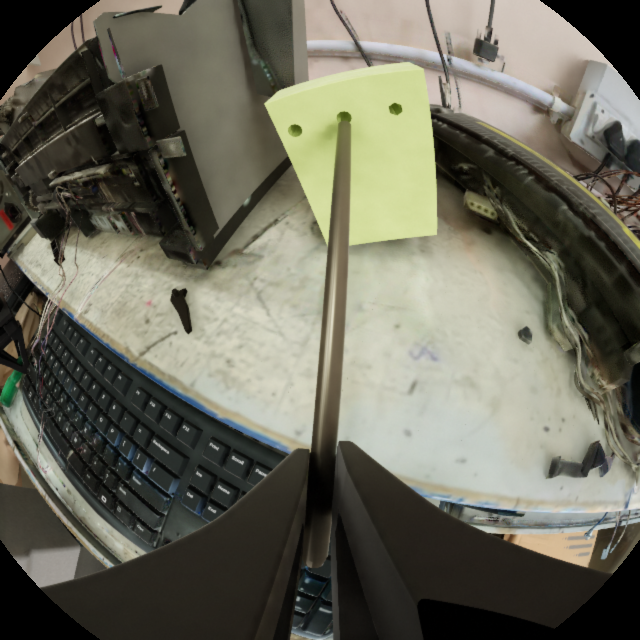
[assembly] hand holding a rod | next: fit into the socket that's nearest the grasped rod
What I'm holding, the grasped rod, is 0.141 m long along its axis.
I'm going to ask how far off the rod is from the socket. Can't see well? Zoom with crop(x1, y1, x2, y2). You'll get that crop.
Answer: crop(300, 80, 400, 180)
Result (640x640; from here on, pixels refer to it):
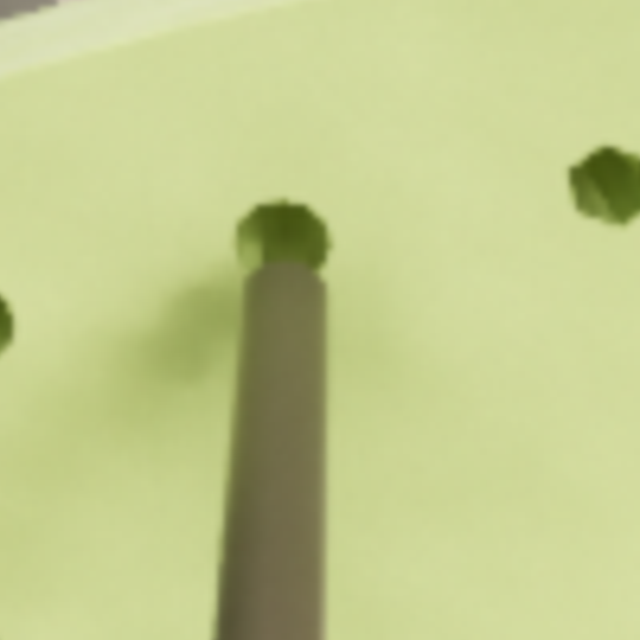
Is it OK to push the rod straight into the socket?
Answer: No. Tilt the rod's tail end 12° closer to the camera, pivoting on its leading end. Shift the rod 2.1 mm closer to the camera. Then guide it straight in.
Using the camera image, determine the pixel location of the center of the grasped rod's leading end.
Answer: (284, 295)
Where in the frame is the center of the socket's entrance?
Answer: (282, 243)
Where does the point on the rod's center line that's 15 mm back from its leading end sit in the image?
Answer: (279, 421)
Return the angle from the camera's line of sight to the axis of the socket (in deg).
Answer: 17
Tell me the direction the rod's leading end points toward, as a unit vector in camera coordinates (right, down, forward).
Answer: [0.08, -0.95, 0.30]
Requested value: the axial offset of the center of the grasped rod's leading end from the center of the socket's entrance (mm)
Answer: 5.4
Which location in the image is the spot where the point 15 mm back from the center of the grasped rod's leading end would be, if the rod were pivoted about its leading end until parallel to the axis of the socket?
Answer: (282, 374)
